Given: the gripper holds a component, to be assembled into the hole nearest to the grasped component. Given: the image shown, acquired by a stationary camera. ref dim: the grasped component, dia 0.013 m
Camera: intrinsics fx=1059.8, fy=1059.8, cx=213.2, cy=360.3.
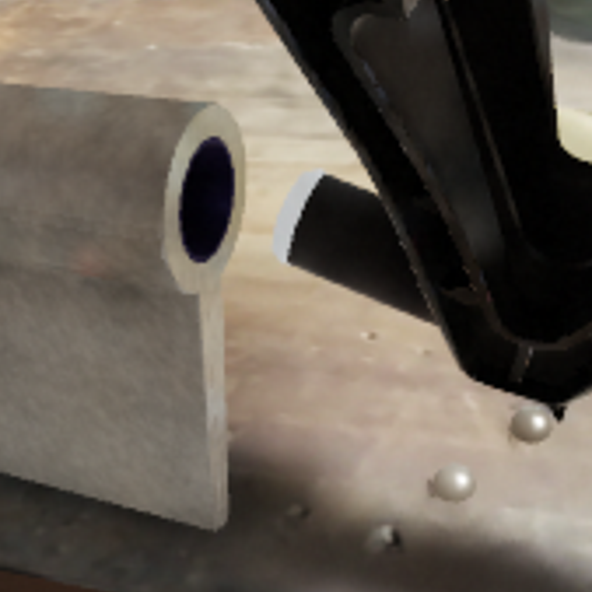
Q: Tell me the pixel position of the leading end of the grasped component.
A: (283, 209)

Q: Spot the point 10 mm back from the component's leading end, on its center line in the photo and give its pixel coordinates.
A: (353, 238)

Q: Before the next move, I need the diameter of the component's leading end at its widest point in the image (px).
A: 92 px

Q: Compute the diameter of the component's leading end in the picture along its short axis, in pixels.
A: 18 px

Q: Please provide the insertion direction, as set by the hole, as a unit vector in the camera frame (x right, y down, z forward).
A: [-0.90, -0.18, 0.40]

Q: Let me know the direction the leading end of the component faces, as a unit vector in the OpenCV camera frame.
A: [-0.89, -0.40, 0.21]

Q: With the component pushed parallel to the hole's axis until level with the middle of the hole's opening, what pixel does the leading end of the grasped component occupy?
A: (206, 198)

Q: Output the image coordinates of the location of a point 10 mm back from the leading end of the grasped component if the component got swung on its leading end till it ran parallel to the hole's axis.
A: (356, 219)

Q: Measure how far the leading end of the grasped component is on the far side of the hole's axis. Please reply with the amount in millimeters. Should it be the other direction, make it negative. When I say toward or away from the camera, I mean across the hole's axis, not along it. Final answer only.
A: -0.6

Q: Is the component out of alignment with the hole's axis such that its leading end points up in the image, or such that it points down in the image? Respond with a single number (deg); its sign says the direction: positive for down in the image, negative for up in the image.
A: -14

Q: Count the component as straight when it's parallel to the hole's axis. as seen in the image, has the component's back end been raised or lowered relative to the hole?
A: it's been lowered.

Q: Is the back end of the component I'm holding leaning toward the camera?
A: No.

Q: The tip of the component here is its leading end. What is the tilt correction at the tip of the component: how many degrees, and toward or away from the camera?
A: 9° away from the camera
